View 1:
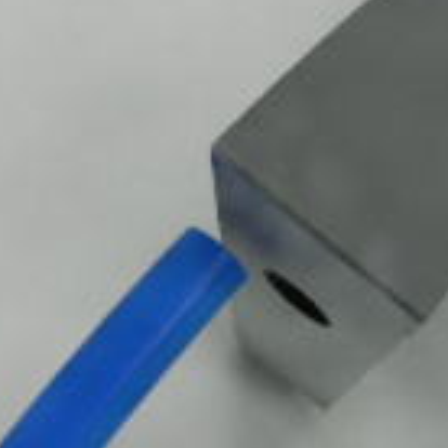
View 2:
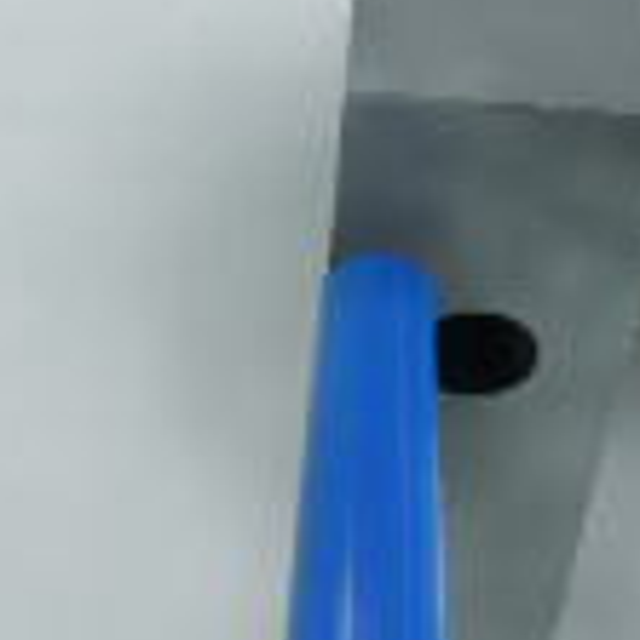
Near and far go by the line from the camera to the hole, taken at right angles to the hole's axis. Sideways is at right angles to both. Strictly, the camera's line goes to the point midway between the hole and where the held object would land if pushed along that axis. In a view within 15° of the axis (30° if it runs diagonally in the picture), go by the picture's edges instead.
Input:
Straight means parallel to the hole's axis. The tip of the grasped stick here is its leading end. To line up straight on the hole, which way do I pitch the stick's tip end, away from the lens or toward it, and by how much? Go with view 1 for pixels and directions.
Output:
Toward the lens, 3.3°
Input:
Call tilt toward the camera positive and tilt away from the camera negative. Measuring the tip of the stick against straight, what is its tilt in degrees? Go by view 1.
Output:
-3.3°
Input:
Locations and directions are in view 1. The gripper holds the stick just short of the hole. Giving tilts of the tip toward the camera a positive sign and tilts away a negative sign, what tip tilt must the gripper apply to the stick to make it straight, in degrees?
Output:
+3.3°
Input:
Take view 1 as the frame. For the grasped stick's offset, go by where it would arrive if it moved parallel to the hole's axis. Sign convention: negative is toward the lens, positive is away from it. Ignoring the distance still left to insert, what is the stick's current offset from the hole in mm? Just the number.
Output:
-6.4
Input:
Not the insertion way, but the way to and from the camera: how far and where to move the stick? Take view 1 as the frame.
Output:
6.4 mm farther from the camera
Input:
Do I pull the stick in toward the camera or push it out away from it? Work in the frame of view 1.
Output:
Push it out away from the camera, 6.4 mm.
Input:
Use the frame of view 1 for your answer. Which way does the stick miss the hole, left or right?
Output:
left
